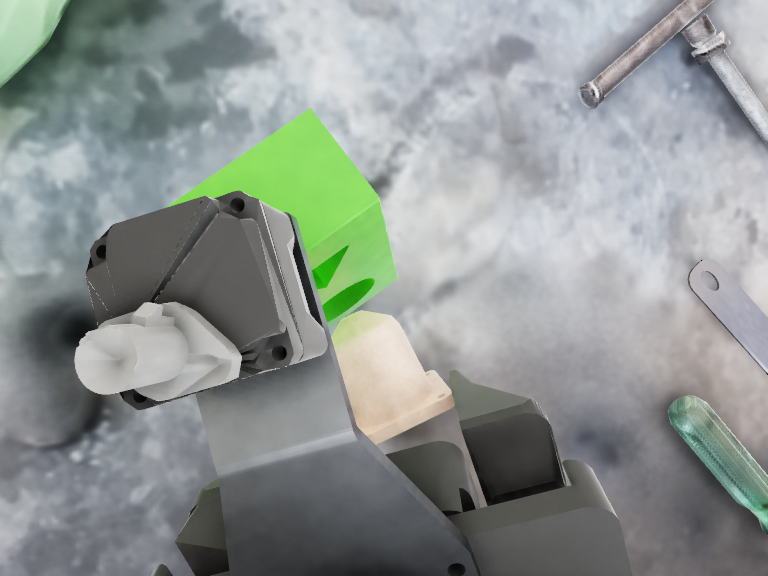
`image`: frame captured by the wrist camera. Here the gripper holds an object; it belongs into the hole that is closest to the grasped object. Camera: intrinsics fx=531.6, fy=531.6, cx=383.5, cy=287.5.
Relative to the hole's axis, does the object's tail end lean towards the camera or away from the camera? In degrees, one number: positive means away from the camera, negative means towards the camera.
17.8

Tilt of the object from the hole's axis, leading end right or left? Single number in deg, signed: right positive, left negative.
9.9

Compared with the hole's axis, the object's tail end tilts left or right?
Left

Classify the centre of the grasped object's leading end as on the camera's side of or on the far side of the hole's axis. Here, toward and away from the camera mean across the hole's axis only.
Camera's side

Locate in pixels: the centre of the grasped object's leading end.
x=351, y=315

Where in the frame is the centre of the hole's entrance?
x=341, y=303

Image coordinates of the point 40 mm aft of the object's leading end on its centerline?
x=395, y=409

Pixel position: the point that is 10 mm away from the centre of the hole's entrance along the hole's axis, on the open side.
x=355, y=323

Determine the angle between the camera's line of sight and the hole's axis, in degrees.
76.7°

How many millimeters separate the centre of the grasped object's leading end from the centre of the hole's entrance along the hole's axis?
8 mm

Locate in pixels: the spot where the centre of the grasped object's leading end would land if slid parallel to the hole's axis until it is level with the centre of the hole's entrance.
x=339, y=298

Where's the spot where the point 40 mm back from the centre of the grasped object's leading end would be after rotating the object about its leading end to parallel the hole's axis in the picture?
x=414, y=403
